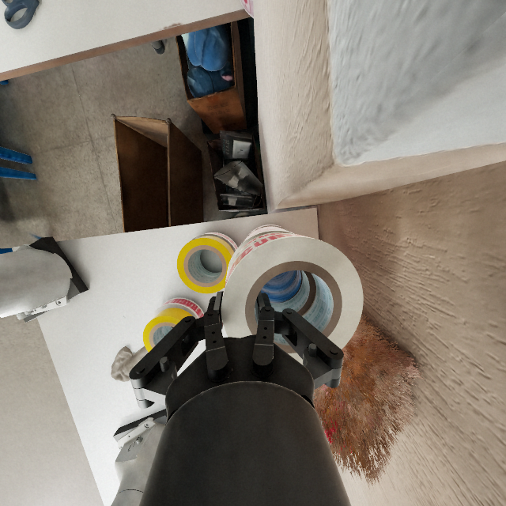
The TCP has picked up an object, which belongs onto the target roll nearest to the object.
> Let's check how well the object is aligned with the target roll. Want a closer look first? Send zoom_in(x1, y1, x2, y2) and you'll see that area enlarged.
zoom_in(180, 180, 370, 370)
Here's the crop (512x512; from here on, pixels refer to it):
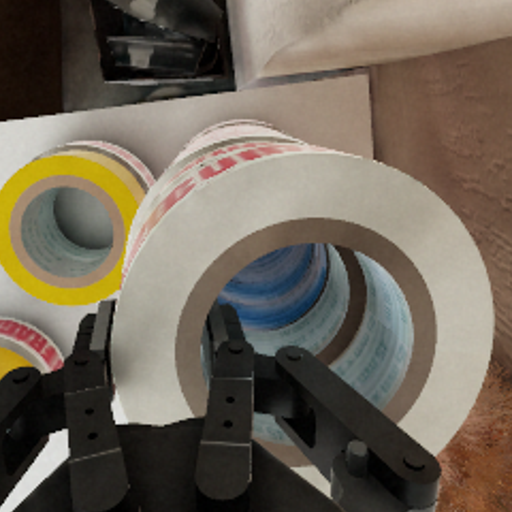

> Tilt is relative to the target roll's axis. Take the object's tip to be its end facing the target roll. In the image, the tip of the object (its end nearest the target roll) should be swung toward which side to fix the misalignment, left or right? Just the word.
right

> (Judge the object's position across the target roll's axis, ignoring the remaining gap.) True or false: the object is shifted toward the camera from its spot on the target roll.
True

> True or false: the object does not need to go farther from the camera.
False
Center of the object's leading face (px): (280, 304)
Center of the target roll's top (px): (265, 294)
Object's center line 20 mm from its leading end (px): (293, 323)
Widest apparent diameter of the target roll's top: 294 px
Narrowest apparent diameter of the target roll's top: 276 px
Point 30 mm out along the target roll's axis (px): (271, 321)
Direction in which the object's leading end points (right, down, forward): [-0.08, -0.18, 0.98]
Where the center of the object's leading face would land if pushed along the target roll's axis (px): (275, 287)
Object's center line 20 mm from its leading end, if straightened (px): (286, 324)
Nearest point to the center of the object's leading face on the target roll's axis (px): (269, 312)
